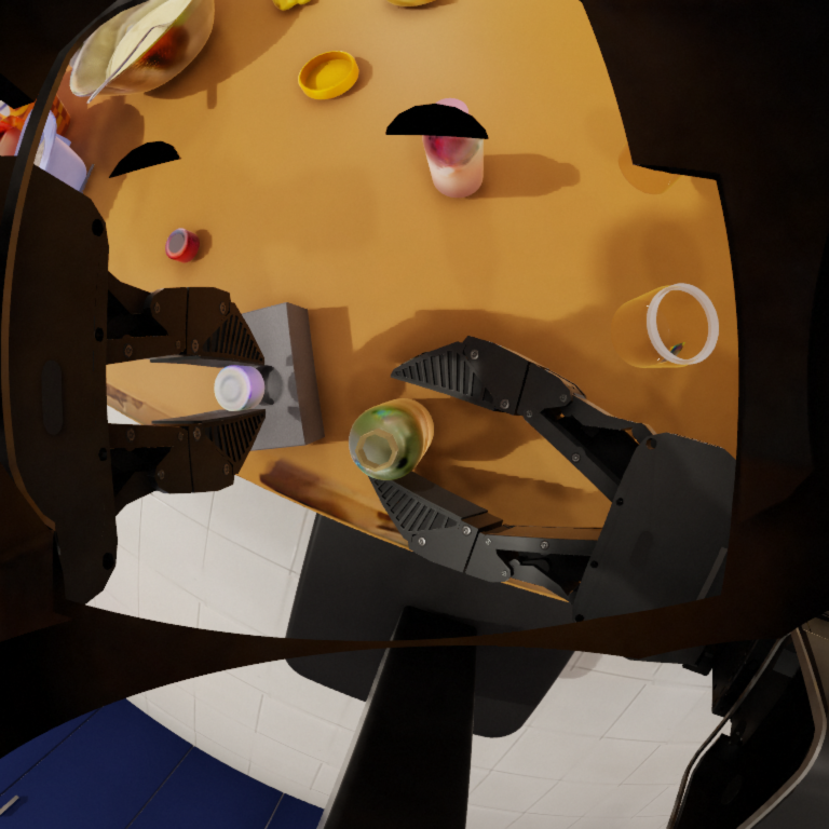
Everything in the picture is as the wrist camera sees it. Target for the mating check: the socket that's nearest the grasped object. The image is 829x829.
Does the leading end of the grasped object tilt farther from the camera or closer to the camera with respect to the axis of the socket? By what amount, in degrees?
1° farther
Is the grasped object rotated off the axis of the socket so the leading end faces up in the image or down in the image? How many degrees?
1° down
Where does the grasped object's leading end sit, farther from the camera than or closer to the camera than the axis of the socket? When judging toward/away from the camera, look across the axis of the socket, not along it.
Closer
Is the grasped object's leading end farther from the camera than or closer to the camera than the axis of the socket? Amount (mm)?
2.9 mm closer
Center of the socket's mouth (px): (265, 385)
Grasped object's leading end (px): (246, 387)
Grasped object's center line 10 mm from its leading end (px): (237, 388)
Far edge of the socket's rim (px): (248, 386)
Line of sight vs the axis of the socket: 30°
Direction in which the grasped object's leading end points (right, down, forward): [0.13, -0.09, 0.99]
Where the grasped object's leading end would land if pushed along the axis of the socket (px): (269, 385)
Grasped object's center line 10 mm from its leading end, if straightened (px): (236, 388)
